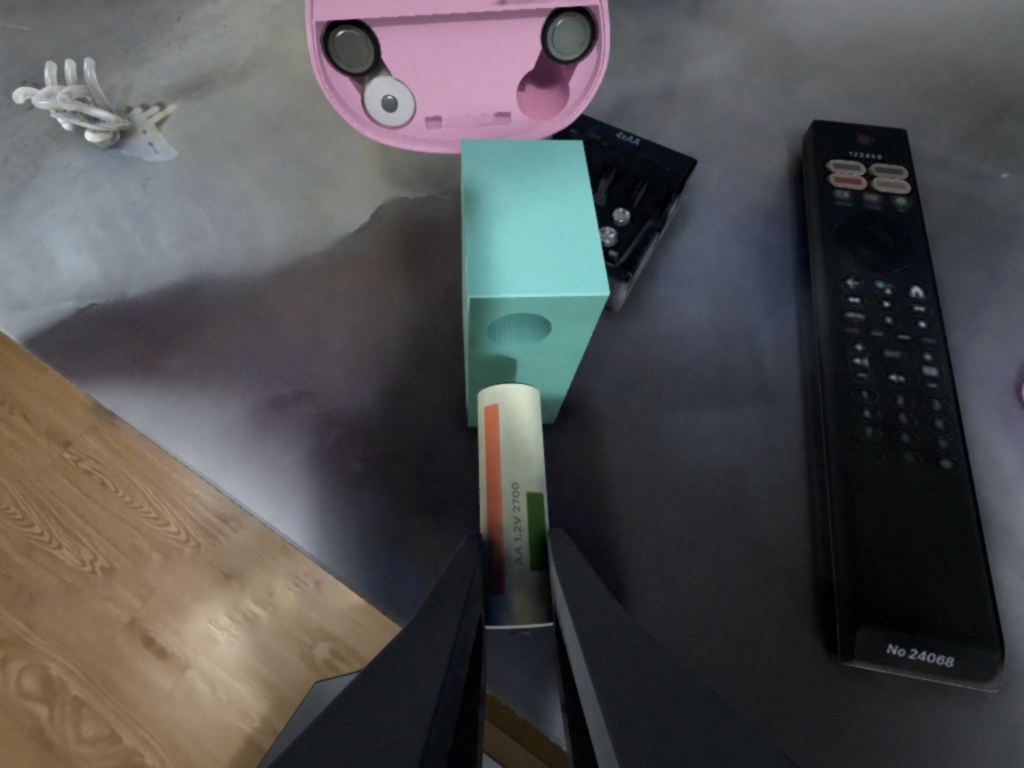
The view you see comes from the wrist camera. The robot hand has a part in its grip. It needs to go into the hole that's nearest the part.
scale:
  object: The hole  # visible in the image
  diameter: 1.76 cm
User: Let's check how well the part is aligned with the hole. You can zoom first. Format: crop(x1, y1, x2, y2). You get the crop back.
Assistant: crop(330, 170, 790, 630)
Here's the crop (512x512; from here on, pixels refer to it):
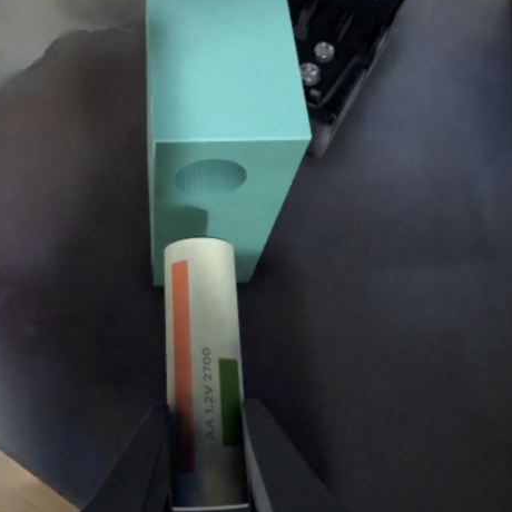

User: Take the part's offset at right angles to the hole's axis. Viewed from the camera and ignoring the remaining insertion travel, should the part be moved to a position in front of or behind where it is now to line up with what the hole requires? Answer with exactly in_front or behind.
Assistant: behind

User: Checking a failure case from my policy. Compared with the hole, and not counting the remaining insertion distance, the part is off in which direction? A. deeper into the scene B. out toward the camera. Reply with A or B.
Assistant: B

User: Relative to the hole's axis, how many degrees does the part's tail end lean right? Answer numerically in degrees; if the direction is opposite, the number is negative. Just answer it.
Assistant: -2

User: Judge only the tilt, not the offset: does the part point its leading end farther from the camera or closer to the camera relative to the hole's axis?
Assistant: Closer

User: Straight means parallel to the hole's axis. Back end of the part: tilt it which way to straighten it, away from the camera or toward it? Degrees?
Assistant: Toward the camera, 3°

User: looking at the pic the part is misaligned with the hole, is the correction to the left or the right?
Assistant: to the right

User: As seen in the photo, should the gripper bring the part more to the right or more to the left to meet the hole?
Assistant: It should bring it more to the right.

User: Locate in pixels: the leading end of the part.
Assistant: (198, 247)

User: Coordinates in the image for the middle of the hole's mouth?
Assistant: (210, 178)

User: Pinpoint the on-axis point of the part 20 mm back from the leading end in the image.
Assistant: (203, 344)

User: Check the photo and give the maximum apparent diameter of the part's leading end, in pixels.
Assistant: 69

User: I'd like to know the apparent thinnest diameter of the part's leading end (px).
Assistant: 25

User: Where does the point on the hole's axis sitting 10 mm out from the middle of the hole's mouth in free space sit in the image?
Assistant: (213, 215)

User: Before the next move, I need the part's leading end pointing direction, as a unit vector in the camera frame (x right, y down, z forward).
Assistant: [-0.04, -0.93, 0.37]

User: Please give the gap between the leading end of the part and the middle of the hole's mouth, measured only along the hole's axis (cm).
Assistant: 2.29

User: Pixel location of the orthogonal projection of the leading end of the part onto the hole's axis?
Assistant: (218, 267)

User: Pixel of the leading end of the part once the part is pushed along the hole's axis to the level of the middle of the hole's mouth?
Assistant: (191, 152)
